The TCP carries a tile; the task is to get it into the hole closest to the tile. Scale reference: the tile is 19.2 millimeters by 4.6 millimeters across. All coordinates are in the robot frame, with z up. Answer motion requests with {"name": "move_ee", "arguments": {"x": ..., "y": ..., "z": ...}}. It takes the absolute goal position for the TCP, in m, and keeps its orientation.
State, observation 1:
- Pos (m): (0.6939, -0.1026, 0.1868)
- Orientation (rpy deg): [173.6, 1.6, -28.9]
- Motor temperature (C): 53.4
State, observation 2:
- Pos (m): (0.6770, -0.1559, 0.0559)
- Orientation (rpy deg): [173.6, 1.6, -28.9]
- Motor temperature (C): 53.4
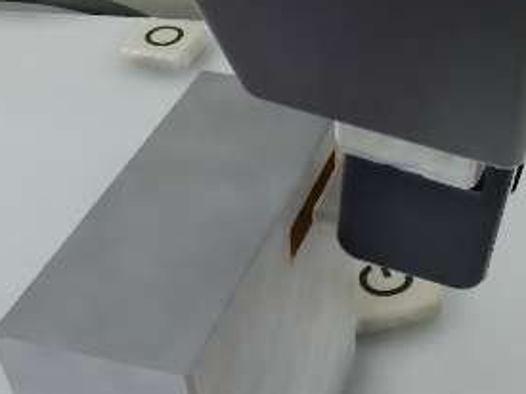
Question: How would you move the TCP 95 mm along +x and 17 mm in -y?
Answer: {"name": "move_ee", "arguments": {"x": 0.7720, "y": -0.1729, "z": 0.0559}}

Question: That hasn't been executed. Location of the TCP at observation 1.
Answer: (0.6939, -0.1026, 0.1868)

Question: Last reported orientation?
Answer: [173.6, 1.6, -28.9]

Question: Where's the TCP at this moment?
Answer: (0.6770, -0.1559, 0.0559)
